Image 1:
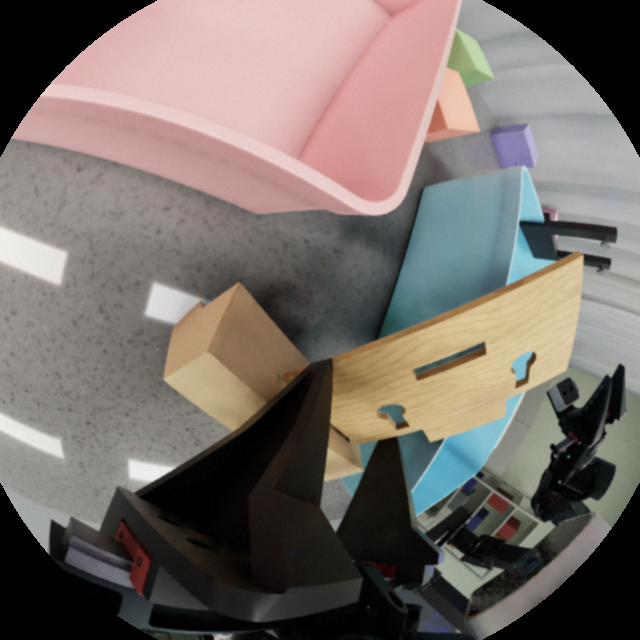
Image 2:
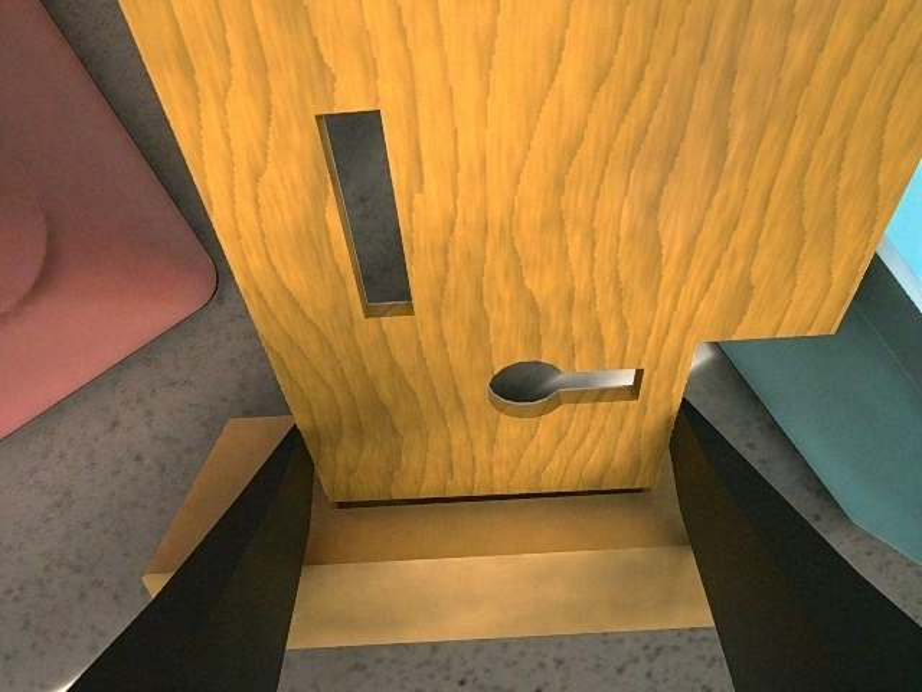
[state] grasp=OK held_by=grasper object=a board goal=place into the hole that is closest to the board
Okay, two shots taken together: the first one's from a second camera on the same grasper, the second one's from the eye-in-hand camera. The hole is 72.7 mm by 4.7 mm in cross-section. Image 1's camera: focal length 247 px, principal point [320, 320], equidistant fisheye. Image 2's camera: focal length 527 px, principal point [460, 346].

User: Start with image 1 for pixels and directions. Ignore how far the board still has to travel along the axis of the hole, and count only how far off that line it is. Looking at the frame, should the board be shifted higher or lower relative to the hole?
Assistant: Higher
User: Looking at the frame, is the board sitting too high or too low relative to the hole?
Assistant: Too low
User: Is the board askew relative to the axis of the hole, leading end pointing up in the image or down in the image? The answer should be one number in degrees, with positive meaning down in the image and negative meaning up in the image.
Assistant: -6
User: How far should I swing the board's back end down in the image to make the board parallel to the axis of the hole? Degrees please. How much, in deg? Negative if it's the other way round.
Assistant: -6
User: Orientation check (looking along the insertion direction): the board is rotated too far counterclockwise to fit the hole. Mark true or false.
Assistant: False
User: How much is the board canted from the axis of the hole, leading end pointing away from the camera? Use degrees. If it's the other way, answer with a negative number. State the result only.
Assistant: 7
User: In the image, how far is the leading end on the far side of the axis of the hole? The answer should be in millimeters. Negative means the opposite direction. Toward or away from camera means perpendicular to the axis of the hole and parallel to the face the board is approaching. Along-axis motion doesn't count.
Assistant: -1.4
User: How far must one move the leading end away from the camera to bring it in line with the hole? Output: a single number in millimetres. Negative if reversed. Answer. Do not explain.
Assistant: 1.4
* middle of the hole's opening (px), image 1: [319, 415]
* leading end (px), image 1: [326, 416]
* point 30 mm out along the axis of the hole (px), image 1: [372, 394]
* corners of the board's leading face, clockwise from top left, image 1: [284, 373], [356, 439], [356, 444], [282, 380]
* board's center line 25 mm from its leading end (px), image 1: [371, 405]
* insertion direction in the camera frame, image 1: [-0.86, 0.45, 0.25]
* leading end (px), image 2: [490, 487]
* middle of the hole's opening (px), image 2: [490, 492]
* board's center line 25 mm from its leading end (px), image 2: [484, 411]
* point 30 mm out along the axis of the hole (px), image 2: [487, 385]
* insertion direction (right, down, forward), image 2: [0.05, 0.86, 0.51]
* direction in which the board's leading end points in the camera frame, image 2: [0.08, 0.76, 0.65]
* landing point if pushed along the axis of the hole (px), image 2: [490, 500]
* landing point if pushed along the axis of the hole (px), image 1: [319, 418]
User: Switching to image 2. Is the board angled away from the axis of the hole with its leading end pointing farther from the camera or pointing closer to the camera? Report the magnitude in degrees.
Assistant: 10 deg farther
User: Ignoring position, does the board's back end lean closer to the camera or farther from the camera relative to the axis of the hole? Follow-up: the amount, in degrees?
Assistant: 10 deg closer
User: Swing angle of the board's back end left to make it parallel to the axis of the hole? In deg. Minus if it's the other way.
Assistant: -1
